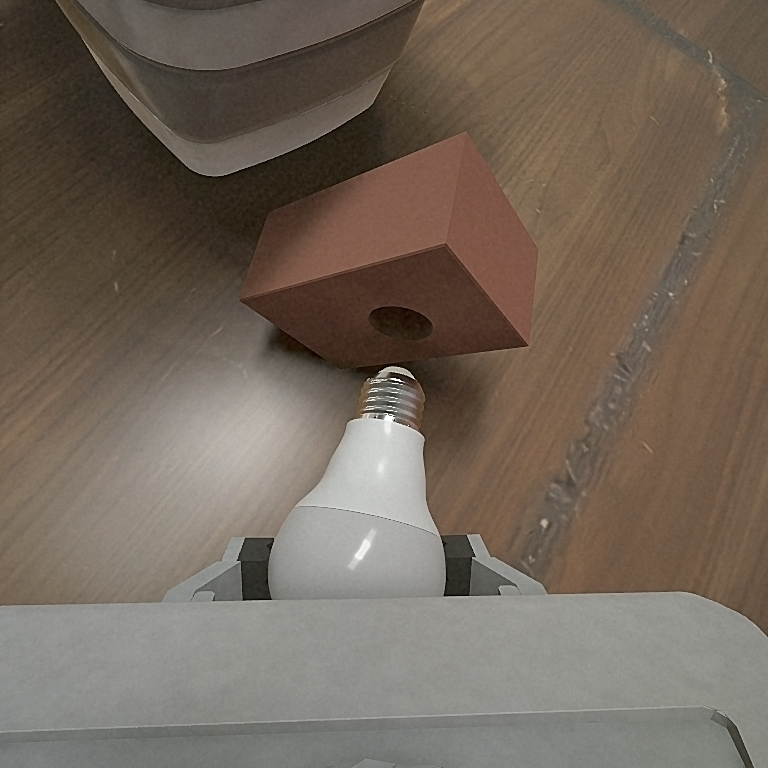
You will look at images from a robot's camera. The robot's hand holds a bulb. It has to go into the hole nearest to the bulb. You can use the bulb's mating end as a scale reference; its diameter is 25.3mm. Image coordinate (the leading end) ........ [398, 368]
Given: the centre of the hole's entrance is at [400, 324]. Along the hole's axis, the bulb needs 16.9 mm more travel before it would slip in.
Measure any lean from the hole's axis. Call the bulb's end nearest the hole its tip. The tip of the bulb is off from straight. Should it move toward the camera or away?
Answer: toward
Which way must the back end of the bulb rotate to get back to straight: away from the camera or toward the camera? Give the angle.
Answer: Away from the camera, 2°
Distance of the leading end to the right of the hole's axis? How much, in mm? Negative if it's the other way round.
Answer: 2.9
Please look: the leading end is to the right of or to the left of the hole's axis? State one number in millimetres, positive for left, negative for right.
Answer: -2.9
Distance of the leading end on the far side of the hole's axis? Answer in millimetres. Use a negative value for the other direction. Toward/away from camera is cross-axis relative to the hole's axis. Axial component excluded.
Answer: 5.5
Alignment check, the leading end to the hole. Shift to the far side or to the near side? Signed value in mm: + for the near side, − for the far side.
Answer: 5.5
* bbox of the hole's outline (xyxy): [368, 306, 433, 340]
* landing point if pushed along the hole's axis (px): [406, 331]
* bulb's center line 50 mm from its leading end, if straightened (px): [373, 492]
